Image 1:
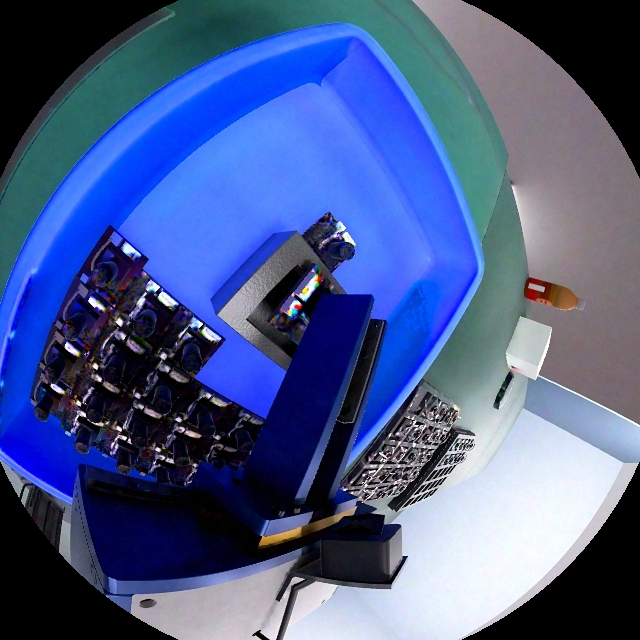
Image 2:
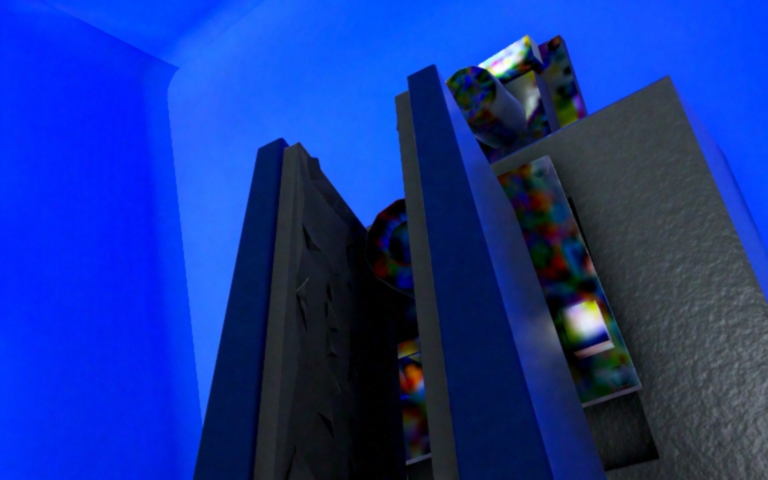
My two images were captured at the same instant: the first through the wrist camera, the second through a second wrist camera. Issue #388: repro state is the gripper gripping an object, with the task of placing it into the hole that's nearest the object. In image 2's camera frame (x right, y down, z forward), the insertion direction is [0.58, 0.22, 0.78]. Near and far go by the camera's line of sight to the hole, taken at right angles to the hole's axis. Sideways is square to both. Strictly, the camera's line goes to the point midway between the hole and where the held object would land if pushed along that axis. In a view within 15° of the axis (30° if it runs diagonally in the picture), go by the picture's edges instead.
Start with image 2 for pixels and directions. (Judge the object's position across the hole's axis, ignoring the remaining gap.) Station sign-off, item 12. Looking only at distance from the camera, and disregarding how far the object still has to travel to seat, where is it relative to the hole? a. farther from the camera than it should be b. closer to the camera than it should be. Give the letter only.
a

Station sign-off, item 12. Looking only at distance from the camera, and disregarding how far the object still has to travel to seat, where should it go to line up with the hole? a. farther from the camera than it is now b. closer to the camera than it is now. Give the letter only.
b

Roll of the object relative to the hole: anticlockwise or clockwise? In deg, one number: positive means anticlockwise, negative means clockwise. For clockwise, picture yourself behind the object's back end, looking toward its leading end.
3

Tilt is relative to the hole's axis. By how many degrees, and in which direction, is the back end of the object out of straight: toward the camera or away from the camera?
9°, toward the camera

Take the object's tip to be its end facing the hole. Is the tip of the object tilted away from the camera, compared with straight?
Yes

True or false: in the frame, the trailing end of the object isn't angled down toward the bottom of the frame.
True

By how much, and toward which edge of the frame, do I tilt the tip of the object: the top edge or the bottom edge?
9° toward the top edge

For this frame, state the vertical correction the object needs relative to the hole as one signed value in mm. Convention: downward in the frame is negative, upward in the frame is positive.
-6.9 mm

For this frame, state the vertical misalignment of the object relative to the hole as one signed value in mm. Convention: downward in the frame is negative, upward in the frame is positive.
+6.9 mm
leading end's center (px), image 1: (309, 310)
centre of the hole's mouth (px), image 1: (295, 314)
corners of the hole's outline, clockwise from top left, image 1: (296, 263), (337, 311), (294, 360), (244, 318)
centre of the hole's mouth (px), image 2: (491, 360)
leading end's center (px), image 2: (476, 311)
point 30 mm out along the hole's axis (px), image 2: (379, 338)
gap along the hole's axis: 5.4 mm
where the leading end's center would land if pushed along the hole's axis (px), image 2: (492, 315)
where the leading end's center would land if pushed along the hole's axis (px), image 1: (305, 308)

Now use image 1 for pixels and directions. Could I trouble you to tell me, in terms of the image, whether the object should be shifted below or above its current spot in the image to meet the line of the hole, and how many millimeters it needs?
Below, 6.0 mm

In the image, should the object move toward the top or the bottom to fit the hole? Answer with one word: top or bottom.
bottom

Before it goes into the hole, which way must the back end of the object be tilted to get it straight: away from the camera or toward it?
The back end must be tilted 12° toward the camera.

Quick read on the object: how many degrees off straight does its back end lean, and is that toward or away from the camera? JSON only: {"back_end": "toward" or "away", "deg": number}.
{"back_end": "away", "deg": 12}
